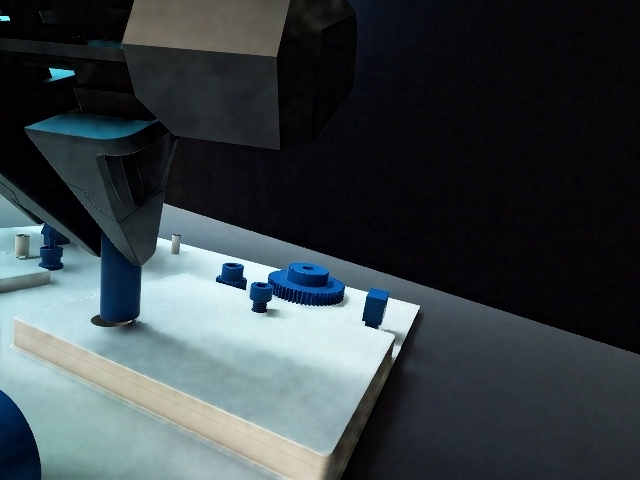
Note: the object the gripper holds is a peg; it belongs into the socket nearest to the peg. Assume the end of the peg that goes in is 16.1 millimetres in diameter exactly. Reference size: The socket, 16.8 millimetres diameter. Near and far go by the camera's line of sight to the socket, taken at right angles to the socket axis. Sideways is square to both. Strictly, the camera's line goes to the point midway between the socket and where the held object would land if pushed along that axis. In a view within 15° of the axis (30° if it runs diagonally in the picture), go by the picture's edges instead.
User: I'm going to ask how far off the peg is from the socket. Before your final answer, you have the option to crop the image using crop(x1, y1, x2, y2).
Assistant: crop(50, 230, 170, 350)
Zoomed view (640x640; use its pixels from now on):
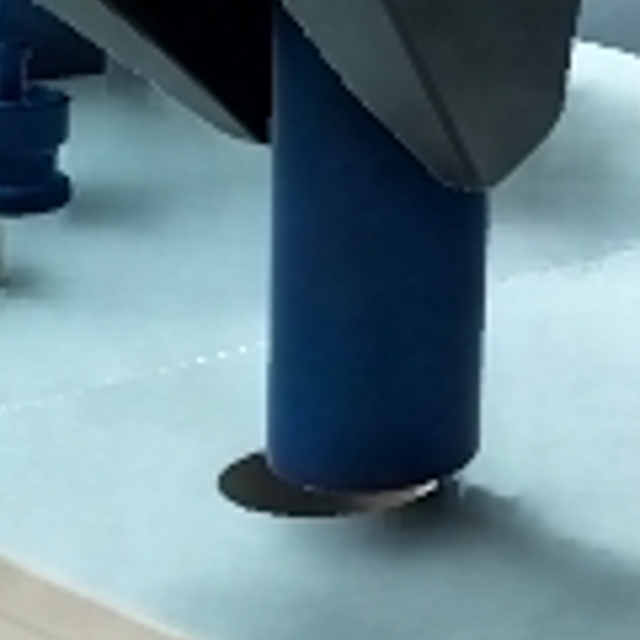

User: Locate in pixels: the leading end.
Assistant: (375, 456)

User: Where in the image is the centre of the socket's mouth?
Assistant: (332, 474)

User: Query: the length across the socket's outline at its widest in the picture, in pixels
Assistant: 222

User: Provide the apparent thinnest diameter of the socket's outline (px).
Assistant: 77

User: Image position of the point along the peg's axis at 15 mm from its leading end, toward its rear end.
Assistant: (380, 289)

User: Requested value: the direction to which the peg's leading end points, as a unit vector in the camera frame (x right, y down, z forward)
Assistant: [-0.14, 0.97, 0.20]

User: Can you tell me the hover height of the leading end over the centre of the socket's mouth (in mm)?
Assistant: 3.7

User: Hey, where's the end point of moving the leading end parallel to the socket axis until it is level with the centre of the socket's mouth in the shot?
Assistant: (372, 497)

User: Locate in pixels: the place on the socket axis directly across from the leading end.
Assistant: (334, 434)

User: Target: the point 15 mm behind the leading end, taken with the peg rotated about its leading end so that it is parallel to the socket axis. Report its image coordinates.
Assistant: (386, 288)

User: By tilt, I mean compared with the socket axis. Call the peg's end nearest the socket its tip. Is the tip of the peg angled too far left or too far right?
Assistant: Too far right

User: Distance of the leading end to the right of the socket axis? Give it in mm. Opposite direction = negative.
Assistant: 3.2

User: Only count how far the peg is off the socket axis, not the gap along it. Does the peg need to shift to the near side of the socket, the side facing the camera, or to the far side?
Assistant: far

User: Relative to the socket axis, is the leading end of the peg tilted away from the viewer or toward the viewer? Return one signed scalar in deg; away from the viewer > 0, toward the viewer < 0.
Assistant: 1
